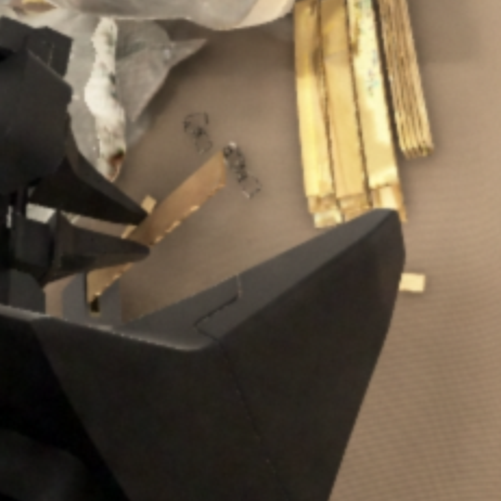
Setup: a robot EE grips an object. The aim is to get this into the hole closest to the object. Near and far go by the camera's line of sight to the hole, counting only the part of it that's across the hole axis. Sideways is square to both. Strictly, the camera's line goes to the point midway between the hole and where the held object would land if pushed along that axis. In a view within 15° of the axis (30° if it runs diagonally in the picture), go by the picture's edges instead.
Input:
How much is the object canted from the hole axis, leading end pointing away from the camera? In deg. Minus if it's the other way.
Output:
-1

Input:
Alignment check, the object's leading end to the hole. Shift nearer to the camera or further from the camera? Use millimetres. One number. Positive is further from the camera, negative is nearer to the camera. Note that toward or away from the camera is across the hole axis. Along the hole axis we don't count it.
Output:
1.7

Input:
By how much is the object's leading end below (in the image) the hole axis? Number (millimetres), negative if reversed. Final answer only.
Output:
-5.7

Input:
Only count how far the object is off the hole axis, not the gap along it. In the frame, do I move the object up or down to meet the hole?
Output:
down

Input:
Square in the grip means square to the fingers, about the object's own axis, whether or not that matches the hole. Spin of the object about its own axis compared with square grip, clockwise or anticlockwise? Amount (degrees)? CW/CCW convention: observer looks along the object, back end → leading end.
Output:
1° anticlockwise
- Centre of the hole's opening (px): (94, 295)
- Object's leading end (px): (88, 288)
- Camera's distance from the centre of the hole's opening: 47.0 cm

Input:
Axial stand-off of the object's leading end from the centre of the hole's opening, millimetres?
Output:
Hard to tell at this size: probably 0 to 32 mm. A closer look would help.
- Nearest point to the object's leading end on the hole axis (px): (95, 293)
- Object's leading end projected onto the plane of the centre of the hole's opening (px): (87, 290)
